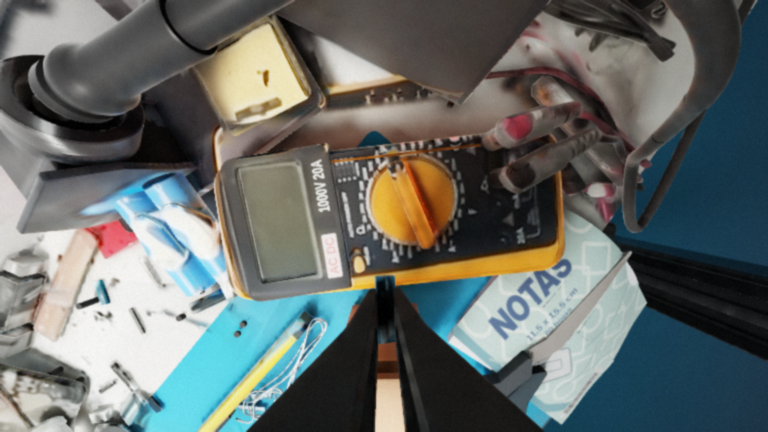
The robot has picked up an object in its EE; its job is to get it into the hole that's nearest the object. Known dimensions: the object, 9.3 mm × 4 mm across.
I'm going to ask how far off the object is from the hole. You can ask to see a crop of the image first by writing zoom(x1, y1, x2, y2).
zoom(310, 260, 450, 400)
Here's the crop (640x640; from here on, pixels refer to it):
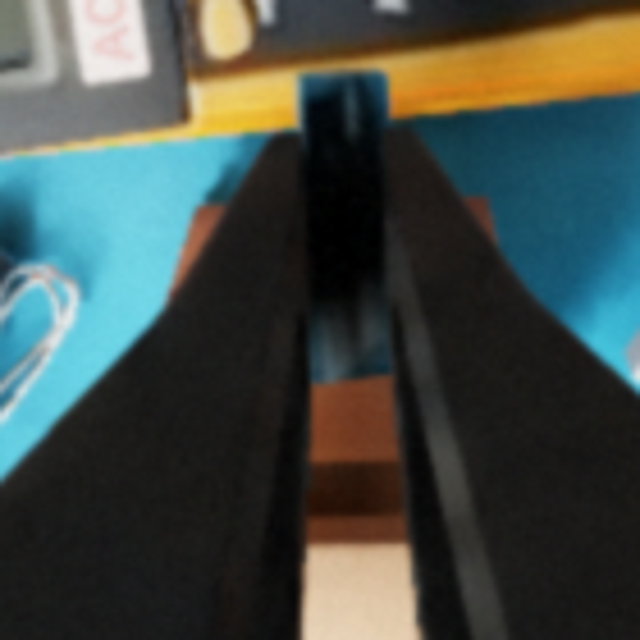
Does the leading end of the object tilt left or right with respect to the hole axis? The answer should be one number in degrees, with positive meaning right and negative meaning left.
-0.5
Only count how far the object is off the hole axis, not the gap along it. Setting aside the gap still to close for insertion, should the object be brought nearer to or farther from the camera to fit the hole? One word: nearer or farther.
nearer
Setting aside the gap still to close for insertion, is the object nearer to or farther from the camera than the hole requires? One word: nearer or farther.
farther
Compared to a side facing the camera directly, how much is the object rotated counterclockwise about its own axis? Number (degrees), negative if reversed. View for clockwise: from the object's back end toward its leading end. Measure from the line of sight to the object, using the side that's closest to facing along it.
13.3
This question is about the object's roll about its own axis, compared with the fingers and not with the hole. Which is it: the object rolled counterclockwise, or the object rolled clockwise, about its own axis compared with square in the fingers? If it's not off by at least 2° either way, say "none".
counterclockwise
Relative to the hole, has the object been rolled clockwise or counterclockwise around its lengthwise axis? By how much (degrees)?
counterclockwise, 15.2°
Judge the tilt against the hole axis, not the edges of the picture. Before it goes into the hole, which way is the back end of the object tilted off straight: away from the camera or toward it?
The back end is tilted 12.7° away from the camera.
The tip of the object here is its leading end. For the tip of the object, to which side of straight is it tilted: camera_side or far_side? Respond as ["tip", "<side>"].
["tip", "camera_side"]
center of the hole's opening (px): [340, 488]
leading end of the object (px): [352, 375]
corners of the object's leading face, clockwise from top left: [302, 374], [392, 362], [404, 377], [310, 389]
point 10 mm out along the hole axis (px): [336, 391]
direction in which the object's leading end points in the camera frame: [0.04, 0.99, -0.12]
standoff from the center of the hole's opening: 10.3 mm
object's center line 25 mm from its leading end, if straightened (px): [341, 128]
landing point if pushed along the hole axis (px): [357, 474]
